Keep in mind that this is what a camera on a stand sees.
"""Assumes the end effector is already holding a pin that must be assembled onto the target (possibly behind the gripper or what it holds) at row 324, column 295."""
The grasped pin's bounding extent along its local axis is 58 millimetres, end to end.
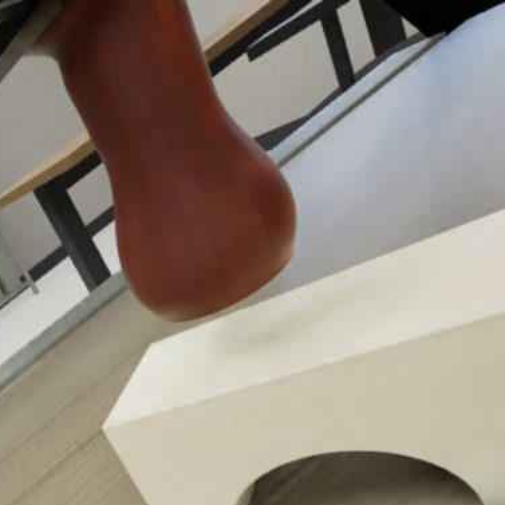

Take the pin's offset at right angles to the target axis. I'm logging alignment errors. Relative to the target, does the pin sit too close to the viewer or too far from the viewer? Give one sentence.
It sits too far from the viewer.
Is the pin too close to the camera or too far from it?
Too far
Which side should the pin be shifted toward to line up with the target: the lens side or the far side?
the lens side
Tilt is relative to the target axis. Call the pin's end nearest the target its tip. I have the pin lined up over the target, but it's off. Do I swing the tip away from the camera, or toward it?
Toward the camera.
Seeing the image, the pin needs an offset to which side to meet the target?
The right
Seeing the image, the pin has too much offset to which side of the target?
The left
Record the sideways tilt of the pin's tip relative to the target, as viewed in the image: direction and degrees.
Left, 2°
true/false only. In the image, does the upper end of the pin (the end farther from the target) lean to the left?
false
